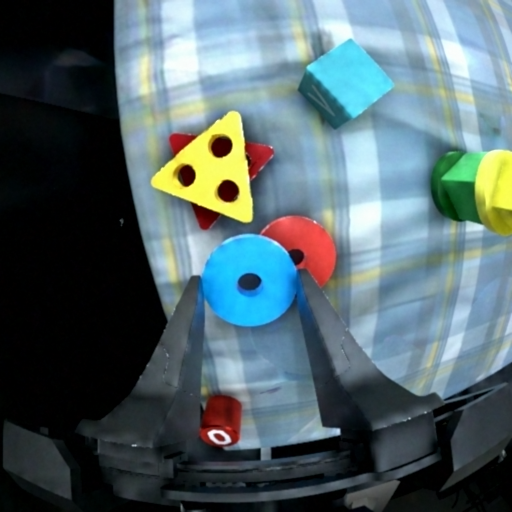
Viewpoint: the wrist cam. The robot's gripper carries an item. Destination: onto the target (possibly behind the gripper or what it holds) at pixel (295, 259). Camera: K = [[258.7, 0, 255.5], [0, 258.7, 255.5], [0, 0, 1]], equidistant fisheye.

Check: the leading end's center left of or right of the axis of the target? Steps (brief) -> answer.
Leading end at (249, 279), target at (295, 259)
Gap along the axis ≈ 12.2 mm
Pushed straight on, it lands at (250, 270)
Its miss has a component of 46.1 px left
Scale that way ≈ 1.92 px/mm
Offset = 46.1 / 1.92 = 24.0 mm
So: Left

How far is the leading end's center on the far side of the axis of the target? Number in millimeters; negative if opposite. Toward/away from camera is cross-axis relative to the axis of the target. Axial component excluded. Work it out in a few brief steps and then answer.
Leading end at (249, 279), target at (295, 259)
Gap along the axis ≈ 12.2 mm
Pushed straight on, it lands at (250, 270)
Its miss has a component of 4.0 px away from the camera
Scale that way ≈ 1.82 px/mm
Offset = 4.0 / 1.82 = 2.2 mm
So: 2.2

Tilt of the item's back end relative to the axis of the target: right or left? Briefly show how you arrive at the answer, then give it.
Leading end at (249, 279)
10 mm back along its center line: (249, 287)
If it were straight, that would be at (248, 287)
The difference has a component of 1.4 px right
At about 2.24 px/mm, that's 1.4 / 2.24 = 0.6 mm
Its back end leans asin(0.6 / 10) = 3° that way, so its leading end points left
So: Right

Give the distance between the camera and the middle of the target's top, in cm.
13.5 cm

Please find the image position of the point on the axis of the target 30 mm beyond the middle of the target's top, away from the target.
(304, 281)
